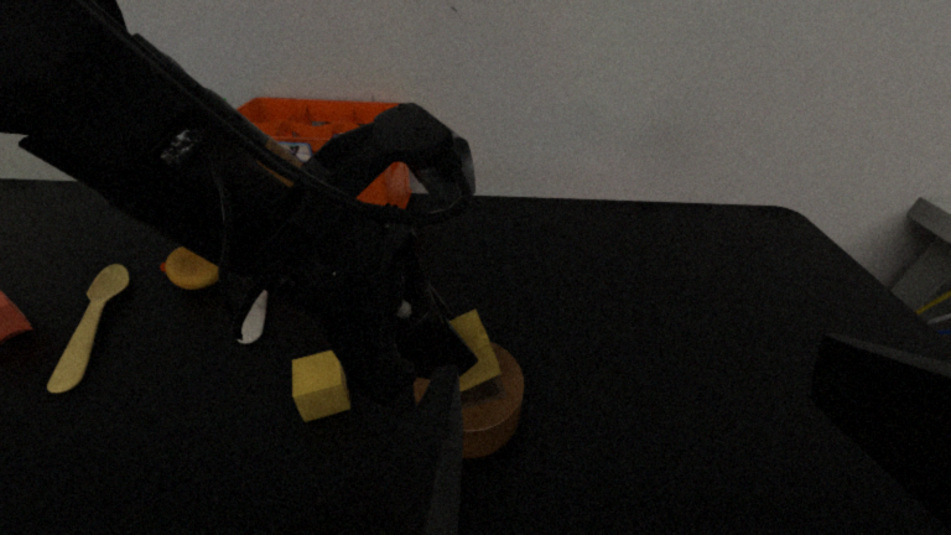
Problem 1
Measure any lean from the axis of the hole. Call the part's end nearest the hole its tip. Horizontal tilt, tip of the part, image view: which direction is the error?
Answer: Right
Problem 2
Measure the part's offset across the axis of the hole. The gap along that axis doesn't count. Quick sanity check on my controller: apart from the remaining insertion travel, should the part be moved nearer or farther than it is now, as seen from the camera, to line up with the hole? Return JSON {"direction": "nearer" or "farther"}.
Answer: {"direction": "farther"}
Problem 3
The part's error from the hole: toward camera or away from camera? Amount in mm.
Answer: Toward camera, 1.9 mm.
